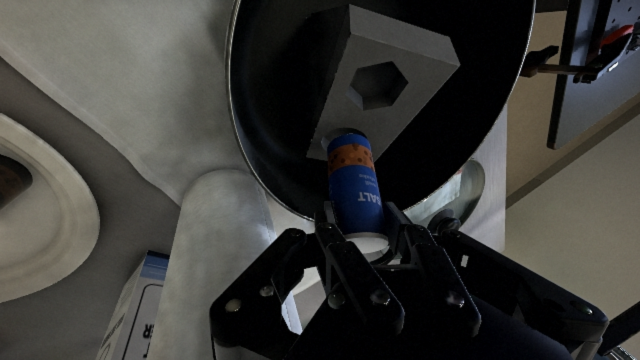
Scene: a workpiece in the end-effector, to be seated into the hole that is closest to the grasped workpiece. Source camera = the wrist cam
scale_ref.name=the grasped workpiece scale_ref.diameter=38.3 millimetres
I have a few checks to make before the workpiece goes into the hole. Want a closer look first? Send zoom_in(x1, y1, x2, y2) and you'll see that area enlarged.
zoom_in(230, 30, 480, 280)
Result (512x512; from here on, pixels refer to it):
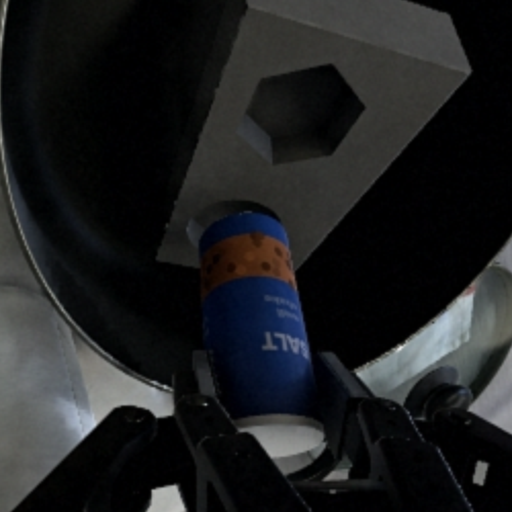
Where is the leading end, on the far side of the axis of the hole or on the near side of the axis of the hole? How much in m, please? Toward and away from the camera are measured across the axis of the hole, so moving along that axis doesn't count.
0.0093 m to the near side
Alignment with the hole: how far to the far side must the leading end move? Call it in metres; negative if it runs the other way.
0.0093
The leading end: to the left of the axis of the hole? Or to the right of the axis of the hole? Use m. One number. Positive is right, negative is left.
0.0036
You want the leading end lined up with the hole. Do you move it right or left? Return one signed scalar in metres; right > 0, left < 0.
-0.0036
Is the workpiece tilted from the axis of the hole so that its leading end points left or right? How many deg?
4.2° left
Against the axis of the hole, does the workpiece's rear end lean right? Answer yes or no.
Yes
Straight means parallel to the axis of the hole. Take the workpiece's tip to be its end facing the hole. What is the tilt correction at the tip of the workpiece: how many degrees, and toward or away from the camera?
4.9° toward the camera
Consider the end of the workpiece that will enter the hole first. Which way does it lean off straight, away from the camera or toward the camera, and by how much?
Away from the camera, 4.9°
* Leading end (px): (242, 242)
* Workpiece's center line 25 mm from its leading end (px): (247, 288)
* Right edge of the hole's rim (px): (281, 229)
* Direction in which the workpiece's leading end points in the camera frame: [-0.02, -0.83, 0.55]
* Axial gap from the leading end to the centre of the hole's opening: 0.0134 m
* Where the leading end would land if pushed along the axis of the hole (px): (241, 218)
